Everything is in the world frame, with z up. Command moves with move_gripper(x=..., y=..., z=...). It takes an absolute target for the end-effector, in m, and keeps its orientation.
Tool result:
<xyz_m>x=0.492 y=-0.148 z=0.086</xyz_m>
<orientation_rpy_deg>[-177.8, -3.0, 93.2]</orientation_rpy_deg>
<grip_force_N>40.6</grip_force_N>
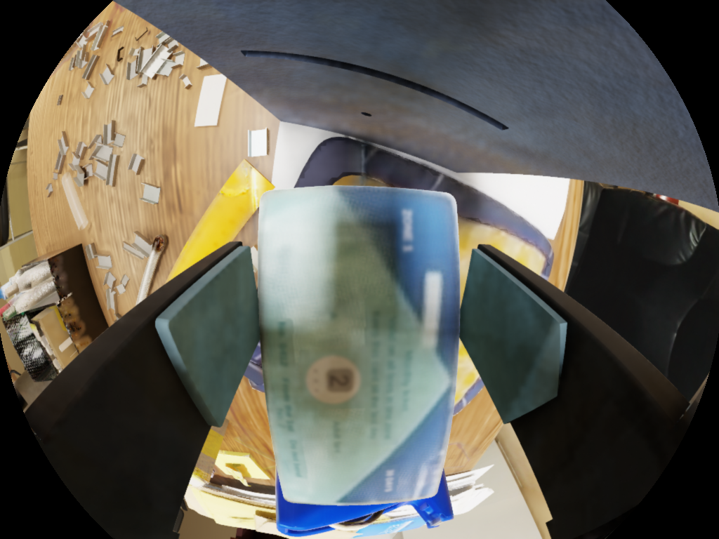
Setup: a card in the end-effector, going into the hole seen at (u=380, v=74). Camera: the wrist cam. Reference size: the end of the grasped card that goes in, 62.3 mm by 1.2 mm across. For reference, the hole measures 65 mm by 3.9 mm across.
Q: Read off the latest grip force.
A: 40.6 N
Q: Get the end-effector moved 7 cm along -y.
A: move_gripper(x=0.492, y=-0.218, z=0.086)
